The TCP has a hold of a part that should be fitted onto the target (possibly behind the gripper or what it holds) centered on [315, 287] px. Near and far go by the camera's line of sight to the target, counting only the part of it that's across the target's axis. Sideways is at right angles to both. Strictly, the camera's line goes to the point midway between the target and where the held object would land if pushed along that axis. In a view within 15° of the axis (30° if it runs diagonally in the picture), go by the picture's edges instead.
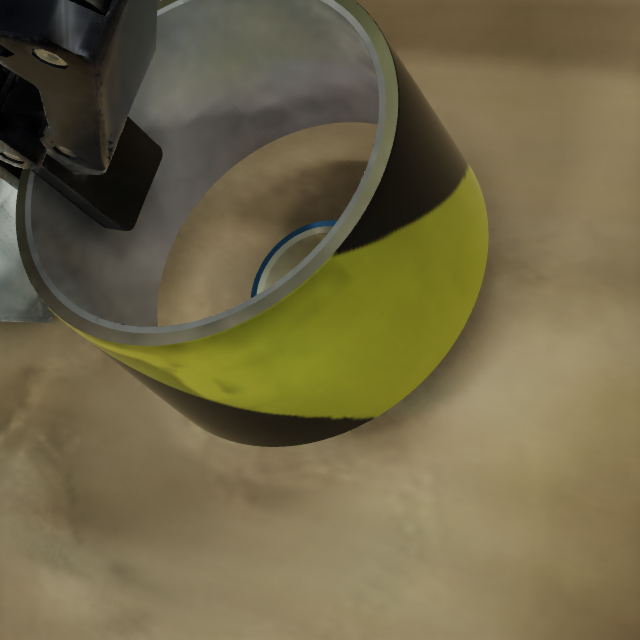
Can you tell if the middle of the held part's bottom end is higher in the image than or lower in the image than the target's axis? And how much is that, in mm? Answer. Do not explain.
1.7 mm higher

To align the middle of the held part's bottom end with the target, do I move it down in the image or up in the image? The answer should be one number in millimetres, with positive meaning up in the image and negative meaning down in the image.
-1.7

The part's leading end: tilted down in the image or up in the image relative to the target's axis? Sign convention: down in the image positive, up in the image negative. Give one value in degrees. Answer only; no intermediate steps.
+3

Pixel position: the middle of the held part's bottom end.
[307, 269]

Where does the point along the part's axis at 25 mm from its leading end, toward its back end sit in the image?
[258, 216]

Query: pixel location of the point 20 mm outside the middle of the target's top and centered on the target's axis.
[276, 250]

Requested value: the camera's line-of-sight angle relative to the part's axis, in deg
38

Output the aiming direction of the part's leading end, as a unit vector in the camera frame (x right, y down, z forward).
[0.41, 0.43, 0.80]

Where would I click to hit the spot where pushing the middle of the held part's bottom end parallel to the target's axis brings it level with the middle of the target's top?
[319, 280]

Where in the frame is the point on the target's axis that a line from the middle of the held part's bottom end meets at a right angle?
[303, 276]
